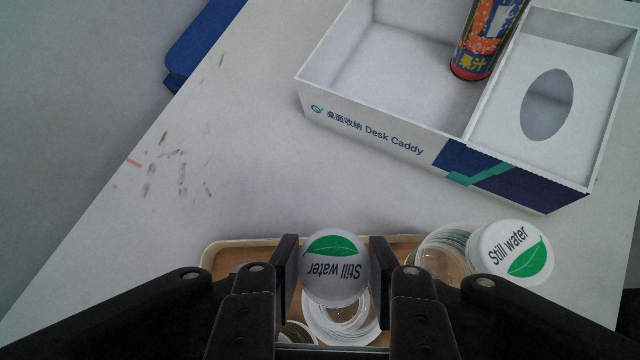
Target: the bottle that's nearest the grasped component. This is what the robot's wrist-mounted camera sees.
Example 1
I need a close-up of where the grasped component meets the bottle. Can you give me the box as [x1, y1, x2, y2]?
[240, 160, 440, 360]
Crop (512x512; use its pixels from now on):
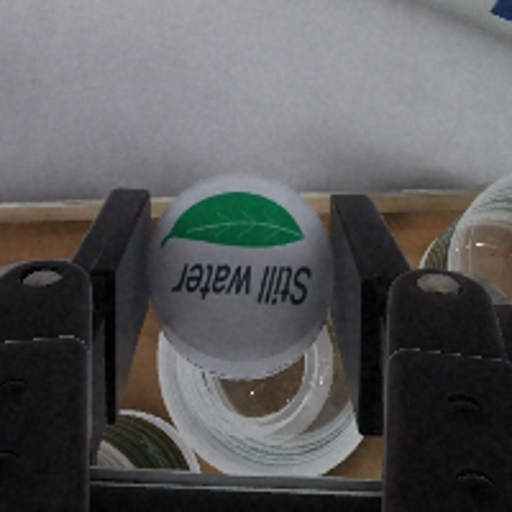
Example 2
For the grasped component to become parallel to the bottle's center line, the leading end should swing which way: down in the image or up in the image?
up
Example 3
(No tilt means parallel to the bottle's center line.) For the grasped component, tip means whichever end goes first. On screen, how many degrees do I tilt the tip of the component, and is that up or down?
9°, up
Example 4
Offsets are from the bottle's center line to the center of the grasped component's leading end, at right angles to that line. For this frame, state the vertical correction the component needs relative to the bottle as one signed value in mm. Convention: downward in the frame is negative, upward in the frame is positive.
-12.7 mm
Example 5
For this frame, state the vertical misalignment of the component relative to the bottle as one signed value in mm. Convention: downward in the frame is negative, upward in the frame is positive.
+12.7 mm
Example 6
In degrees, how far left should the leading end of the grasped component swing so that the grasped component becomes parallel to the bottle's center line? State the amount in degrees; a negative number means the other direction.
-5
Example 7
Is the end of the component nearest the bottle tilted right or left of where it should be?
left
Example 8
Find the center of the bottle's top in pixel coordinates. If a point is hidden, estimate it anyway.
x=245, y=358
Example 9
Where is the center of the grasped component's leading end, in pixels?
x=240, y=283
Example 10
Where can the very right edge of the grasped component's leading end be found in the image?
x=330, y=284
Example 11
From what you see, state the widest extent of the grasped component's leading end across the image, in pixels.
182
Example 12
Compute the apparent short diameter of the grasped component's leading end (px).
178
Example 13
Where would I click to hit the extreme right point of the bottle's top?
x=316, y=358
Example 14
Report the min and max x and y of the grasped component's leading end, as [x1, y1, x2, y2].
[151, 199, 330, 379]
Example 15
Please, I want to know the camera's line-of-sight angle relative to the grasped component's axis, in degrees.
14
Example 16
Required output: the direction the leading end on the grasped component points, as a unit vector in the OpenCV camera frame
[0.05, 0.52, 0.85]
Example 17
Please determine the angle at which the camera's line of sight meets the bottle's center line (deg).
5
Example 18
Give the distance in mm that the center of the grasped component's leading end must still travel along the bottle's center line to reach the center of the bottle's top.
Hard to tell when looking along the axis: roughly 0 to 7 mm. A side view would settle it.
